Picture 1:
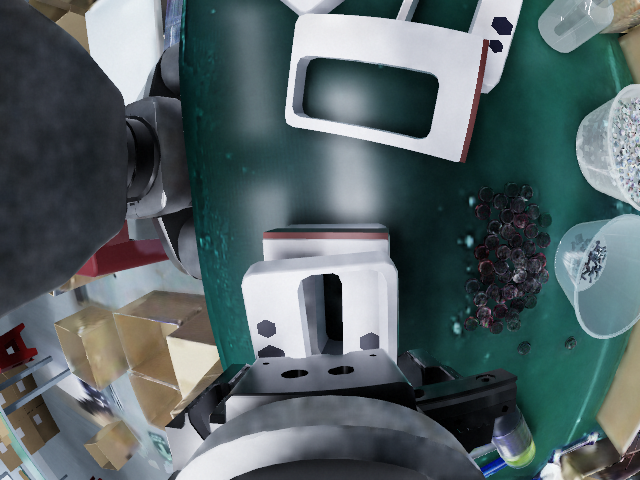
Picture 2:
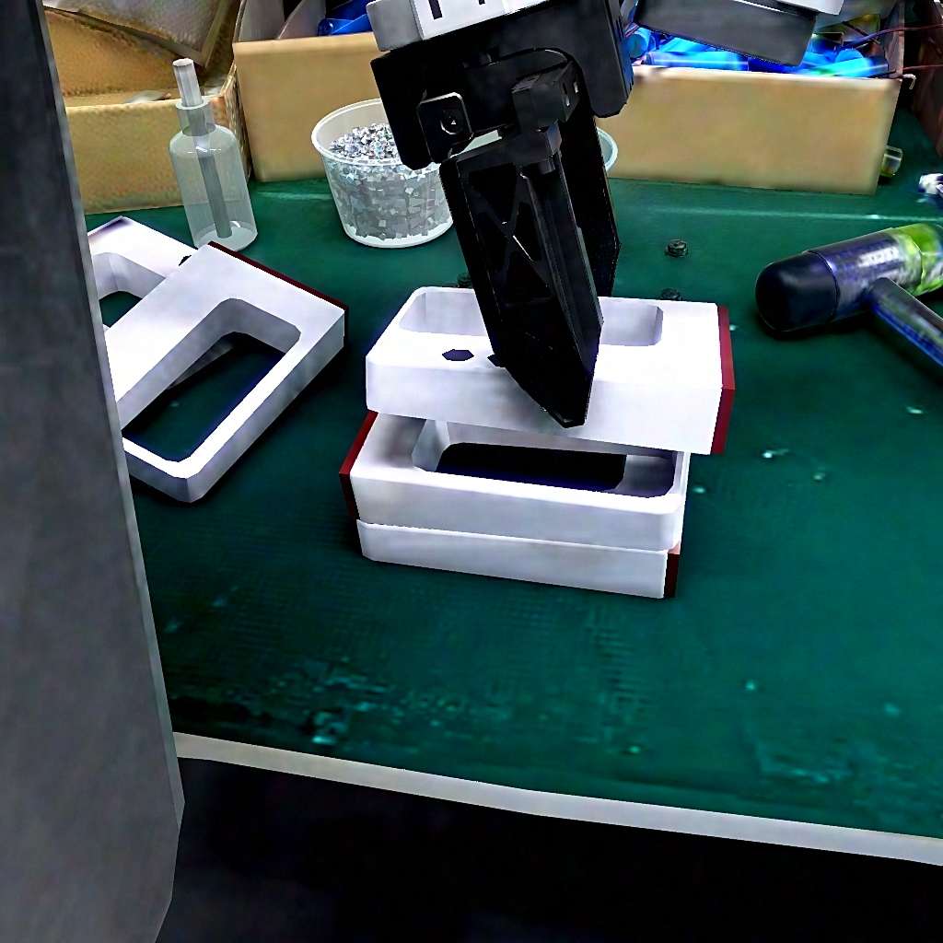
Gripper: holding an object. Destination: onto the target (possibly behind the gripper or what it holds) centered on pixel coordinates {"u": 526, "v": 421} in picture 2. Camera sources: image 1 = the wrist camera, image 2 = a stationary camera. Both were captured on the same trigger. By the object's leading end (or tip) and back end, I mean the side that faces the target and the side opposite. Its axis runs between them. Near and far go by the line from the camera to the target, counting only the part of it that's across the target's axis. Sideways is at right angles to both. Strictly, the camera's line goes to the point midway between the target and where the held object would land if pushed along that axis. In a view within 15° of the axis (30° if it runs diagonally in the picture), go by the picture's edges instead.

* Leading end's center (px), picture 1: (327, 349)
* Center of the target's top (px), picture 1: (325, 326)
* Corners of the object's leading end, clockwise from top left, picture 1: (246, 262), (390, 249), (389, 410), (279, 418)
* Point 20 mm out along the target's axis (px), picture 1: (316, 344)
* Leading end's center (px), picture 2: (551, 385)
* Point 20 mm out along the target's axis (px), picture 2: (525, 369)
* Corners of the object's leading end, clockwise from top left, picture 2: (415, 328), (717, 362), (722, 456), (360, 410)
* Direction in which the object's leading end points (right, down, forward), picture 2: [-0.05, 0.87, 0.49]
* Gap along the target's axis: 12.5 mm
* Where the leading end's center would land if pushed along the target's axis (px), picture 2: (551, 416)
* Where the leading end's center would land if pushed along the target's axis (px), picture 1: (332, 338)
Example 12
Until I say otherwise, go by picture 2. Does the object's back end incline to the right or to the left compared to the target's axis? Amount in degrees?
Right, 5°
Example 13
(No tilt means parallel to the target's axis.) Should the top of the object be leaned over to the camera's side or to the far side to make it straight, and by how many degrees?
To the camera's side, 13 degrees.
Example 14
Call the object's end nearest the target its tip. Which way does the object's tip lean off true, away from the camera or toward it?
Toward
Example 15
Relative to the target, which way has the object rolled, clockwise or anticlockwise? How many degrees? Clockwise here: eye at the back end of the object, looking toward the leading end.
Anticlockwise, 3°
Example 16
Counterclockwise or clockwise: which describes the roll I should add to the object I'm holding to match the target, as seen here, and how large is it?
Clockwise, 3°.
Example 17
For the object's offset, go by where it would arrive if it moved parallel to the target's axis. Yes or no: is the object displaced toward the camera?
No
